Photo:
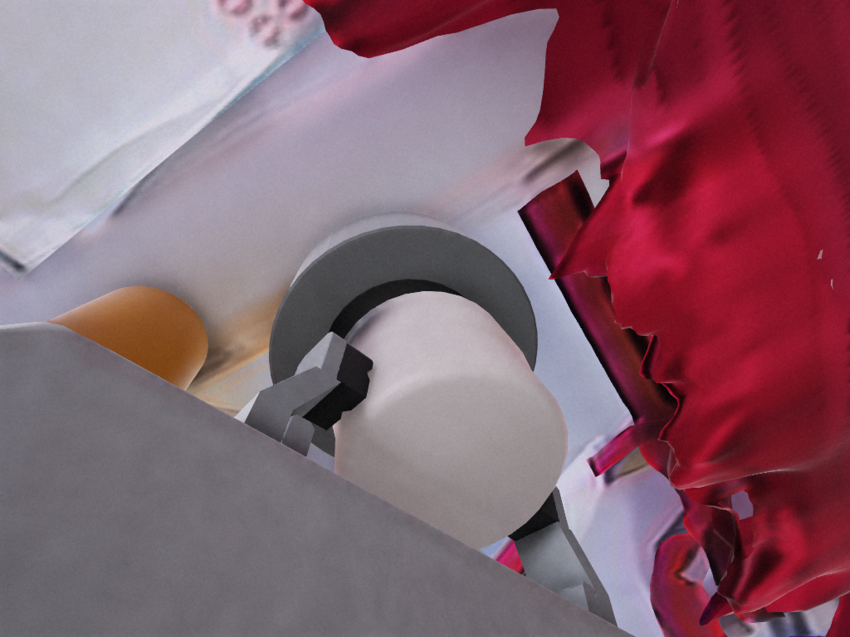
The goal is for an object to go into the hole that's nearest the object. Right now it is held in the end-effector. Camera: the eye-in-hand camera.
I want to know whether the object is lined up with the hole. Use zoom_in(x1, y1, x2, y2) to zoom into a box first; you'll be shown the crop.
zoom_in(240, 170, 590, 520)
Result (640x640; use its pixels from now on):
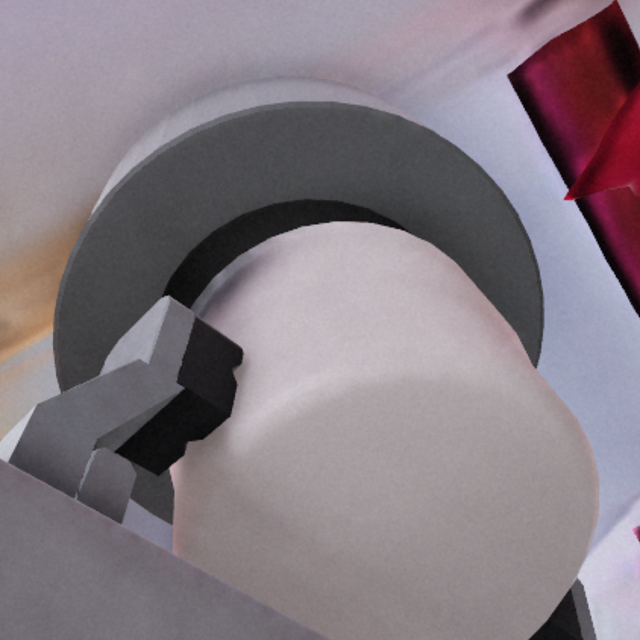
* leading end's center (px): [338, 378]
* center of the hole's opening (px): [309, 350]
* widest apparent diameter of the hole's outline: 310 px
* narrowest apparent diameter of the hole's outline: 280 px
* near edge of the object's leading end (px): [295, 228]
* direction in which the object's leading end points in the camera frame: [-0.17, -0.37, 0.91]
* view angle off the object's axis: 31°
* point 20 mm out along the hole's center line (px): [320, 390]
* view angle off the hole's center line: 26°
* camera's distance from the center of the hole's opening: 19.0 cm
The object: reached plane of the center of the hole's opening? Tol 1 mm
no
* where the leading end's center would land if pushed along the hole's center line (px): [326, 341]
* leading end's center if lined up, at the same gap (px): [319, 388]
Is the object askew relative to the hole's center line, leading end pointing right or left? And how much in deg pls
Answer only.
left, 1°
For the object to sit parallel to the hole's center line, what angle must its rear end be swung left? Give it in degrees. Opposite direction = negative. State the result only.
1
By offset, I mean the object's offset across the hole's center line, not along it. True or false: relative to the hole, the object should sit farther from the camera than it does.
True
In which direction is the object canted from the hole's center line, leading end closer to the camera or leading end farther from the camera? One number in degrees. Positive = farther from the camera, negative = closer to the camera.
-2
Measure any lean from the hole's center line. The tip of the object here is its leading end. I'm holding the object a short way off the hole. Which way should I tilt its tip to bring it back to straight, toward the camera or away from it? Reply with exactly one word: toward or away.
away
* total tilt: 2°
